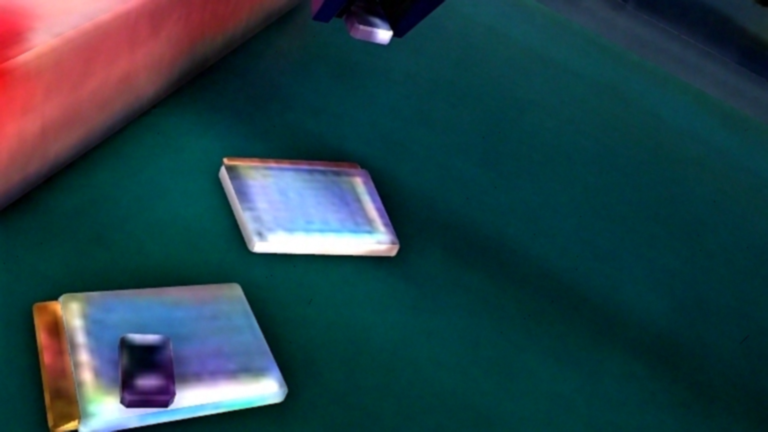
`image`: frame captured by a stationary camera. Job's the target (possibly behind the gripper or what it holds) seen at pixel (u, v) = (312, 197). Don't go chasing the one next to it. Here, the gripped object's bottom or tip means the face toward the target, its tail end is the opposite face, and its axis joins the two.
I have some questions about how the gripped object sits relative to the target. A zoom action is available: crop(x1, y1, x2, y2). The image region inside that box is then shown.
crop(90, 0, 480, 390)
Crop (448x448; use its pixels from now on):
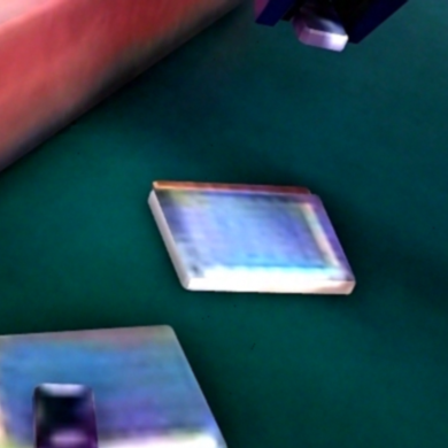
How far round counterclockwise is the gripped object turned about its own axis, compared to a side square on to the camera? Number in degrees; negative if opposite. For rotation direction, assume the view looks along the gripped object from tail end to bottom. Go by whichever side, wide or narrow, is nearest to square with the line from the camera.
24
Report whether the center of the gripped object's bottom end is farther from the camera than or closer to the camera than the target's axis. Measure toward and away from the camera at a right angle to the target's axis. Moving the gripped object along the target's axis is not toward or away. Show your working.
Bottom at (313, 27), target at (255, 226)
Gap along the axis ≈ 43.7 mm
Pushed straight on, it lands at (241, 210)
Its miss has a component of 9.6 px farther from the camera
Scale that way ≈ 2.92 px/mm
Offset = 9.6 / 2.92 = 3.3 mm
So: Farther
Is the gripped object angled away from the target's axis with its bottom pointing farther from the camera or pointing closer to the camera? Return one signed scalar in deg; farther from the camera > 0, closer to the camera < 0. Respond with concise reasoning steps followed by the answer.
If it were straight, the gripped object would be seen about 65° from end-on
It's seen about 65° from end-on
Its tail end leans 65 - 65 = 0°
So: 0
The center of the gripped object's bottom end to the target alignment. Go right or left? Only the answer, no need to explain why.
Right
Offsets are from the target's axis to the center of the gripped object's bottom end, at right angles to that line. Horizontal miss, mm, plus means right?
-3.7 mm
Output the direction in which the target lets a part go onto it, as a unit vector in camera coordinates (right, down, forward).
[-0.35, 0.73, 0.59]
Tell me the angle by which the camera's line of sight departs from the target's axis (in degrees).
53 degrees
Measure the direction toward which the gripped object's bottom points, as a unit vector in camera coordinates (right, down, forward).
[-0.36, 0.72, 0.59]
